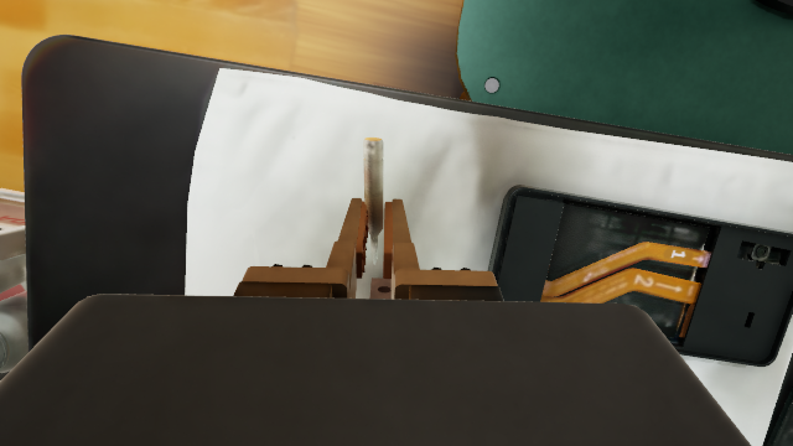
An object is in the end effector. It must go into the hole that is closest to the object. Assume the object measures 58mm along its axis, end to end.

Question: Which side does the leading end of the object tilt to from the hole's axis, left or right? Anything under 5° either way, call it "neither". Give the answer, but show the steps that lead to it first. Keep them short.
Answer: Leading end at (374, 264)
50 mm back along its center line: (373, 158)
If it were straight, that would be at (372, 162)
The difference has a component of 0.8 px right
At about 2.66 px/mm, that's 0.8 / 2.66 = 0.3 mm
Its back end leans asin(0.3 / 50) = 0° that way
Answer: neither

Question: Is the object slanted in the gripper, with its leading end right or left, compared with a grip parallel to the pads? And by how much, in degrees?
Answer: right, 1°

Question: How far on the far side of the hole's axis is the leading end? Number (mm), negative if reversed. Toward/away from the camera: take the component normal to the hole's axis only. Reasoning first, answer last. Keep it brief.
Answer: Leading end at (374, 264), hole at (384, 289)
Gap along the axis ≈ 34.2 mm
Pushed straight in, it lands at (375, 316)
Its miss has a component of 26.6 px to the near side
Scale that way ≈ 1.44 px/mm
Offset = 26.6 / 1.44 = 18.5 mm
Answer: -18.5

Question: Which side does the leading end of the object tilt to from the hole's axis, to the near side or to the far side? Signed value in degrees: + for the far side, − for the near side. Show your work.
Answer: Leading end at (374, 264)
50 mm back along its center line: (373, 158)
If it were straight, that would be at (372, 162)
The difference has a component of 4.7 px to the far side
At about 1.19 px/mm, that's 4.7 / 1.19 = 3.9 mm
Its back end leans asin(3.9 / 50) = 4° that way, so its leading end points to the near side
Answer: -4
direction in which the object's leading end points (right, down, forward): [-0.02, 0.86, 0.51]
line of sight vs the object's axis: 53°
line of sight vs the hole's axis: 45°
